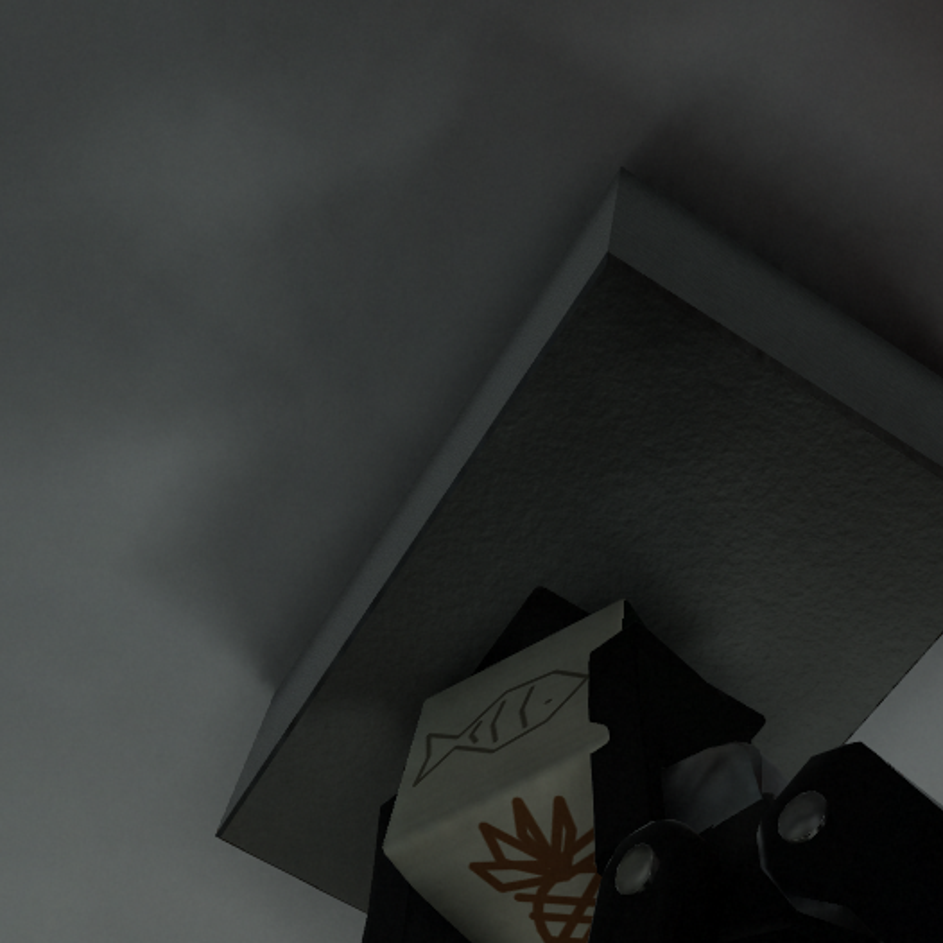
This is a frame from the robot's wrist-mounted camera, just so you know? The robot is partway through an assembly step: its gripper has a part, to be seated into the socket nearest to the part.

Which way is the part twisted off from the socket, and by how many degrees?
Clockwise, 25°

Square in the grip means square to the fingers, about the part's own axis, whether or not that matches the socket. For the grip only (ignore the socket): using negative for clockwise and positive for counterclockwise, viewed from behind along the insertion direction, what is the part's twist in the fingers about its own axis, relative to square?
-8°

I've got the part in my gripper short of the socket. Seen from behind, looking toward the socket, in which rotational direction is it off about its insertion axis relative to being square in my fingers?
Clockwise

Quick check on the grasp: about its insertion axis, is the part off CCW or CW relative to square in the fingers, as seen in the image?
CW

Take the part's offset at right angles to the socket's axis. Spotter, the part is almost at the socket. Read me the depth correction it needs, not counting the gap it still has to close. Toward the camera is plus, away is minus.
-2.4 mm

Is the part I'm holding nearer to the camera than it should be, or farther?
It's nearer than it should be.

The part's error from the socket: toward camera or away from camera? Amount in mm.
Toward camera, 2.4 mm.
